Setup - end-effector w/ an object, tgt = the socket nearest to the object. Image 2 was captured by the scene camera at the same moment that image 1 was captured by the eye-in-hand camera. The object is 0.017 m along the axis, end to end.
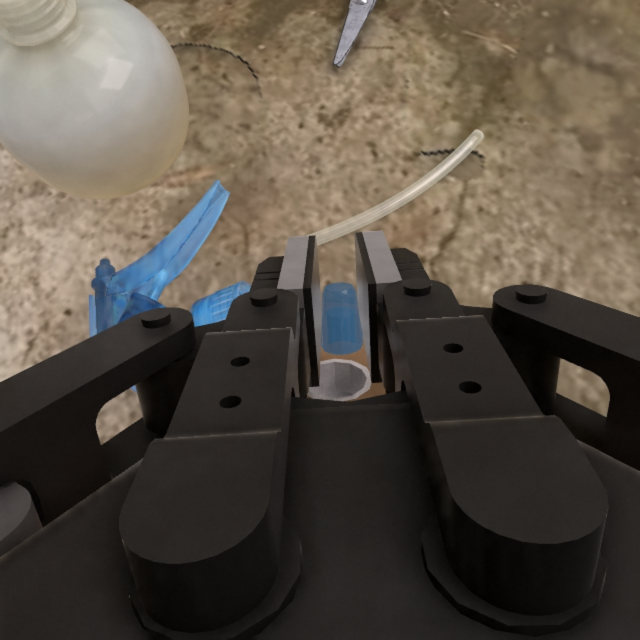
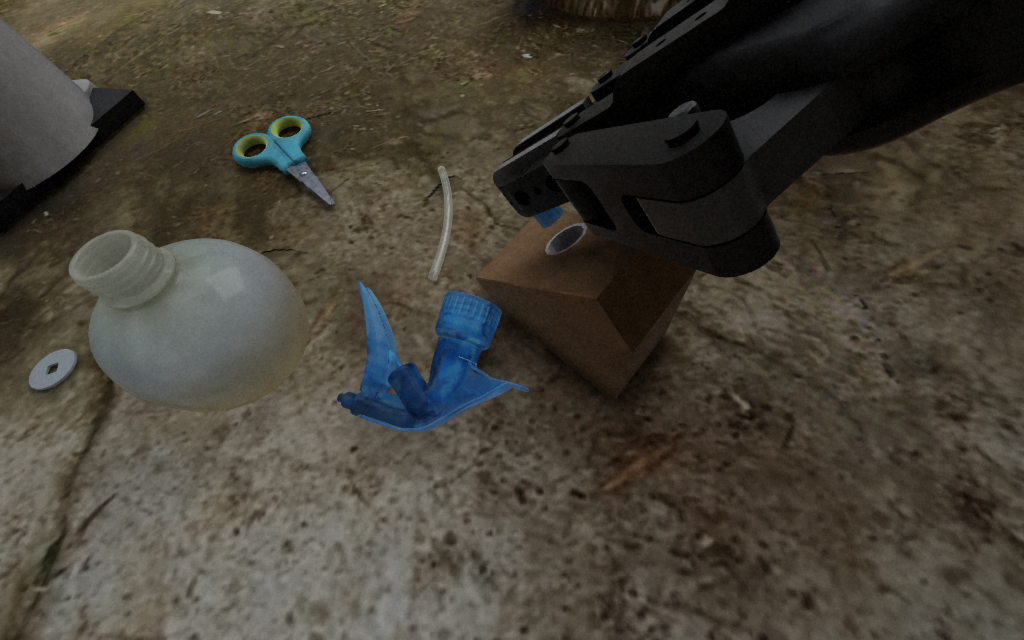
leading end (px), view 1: (342, 346)
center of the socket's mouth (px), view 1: (335, 379)
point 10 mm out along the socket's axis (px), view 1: (333, 348)
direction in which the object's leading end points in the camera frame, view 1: [0.07, 0.93, 0.36]
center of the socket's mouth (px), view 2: (565, 238)
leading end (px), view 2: (553, 219)
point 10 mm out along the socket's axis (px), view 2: (553, 220)
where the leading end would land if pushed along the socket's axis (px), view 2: (564, 236)
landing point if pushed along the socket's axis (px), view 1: (343, 375)

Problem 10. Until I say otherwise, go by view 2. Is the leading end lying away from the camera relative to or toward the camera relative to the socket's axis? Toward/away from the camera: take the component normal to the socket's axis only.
away

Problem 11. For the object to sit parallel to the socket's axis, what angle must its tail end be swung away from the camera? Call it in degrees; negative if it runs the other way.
-5
